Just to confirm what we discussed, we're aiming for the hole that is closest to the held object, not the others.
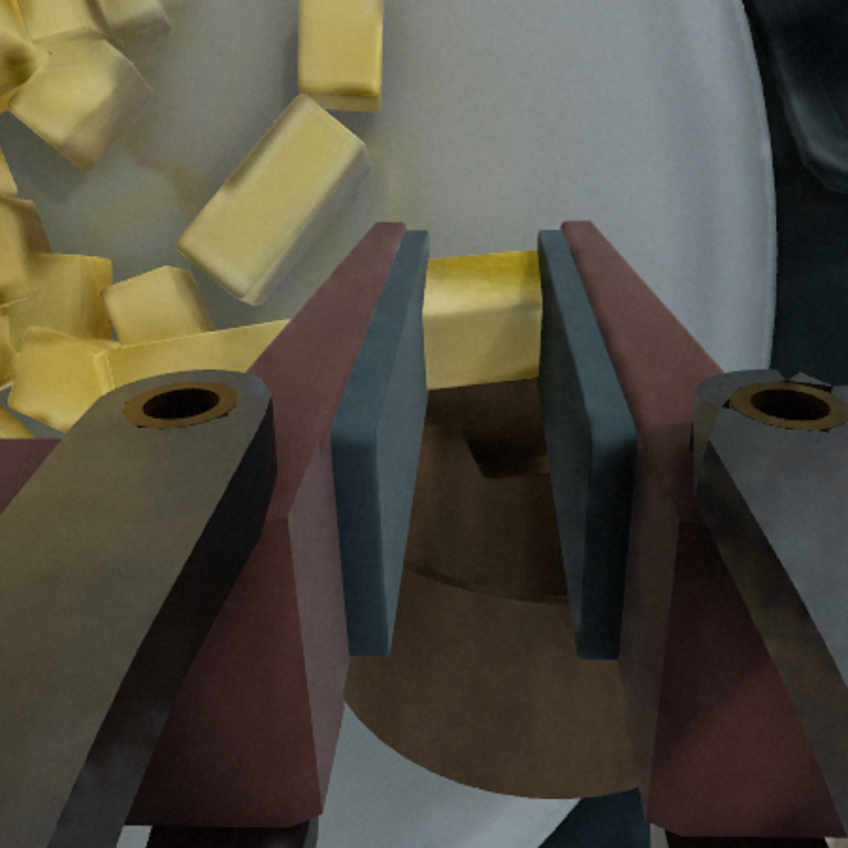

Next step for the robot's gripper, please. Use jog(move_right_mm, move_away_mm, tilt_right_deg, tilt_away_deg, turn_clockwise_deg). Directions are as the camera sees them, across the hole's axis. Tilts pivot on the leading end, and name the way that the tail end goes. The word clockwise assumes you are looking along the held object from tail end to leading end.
jog(10.0, -4.7, -1, 12, -1)
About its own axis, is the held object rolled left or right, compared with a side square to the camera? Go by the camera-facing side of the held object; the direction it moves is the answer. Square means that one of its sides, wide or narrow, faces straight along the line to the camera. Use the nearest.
Right
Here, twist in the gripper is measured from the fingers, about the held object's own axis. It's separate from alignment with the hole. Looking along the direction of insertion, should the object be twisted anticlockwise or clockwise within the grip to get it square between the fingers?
clockwise
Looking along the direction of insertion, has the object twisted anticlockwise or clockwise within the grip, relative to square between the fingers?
anticlockwise
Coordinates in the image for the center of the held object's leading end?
[475, 355]
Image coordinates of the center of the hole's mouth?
[546, 440]
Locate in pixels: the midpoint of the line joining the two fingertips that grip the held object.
[483, 305]
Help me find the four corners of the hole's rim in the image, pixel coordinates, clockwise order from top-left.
[456, 422], [599, 407], [643, 460], [484, 479]
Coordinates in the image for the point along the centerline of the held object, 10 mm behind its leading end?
[478, 291]
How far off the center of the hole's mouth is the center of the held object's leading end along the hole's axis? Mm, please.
9.8 mm
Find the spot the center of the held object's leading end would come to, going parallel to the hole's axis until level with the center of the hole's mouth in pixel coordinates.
[473, 419]
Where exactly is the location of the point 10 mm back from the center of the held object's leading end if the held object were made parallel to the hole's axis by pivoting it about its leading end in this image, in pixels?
[477, 284]
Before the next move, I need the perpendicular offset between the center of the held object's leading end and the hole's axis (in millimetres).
11.1 mm
